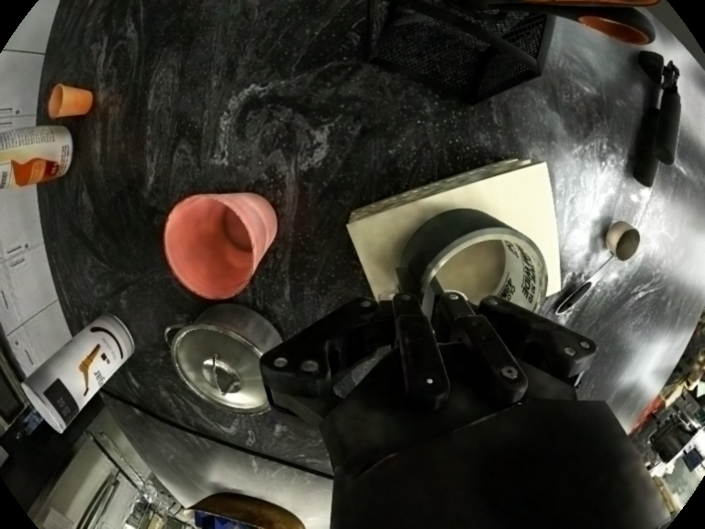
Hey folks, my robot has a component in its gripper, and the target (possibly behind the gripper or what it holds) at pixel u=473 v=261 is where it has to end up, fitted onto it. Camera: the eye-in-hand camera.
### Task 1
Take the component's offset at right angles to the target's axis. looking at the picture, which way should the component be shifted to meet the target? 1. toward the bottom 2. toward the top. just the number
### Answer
2
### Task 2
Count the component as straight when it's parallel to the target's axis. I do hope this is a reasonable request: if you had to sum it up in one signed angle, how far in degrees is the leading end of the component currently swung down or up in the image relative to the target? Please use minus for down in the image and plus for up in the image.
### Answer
+2°
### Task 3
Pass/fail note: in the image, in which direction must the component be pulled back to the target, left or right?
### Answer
Right
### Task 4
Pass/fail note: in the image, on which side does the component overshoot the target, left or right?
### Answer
Left
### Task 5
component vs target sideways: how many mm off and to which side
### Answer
12.0 mm, left
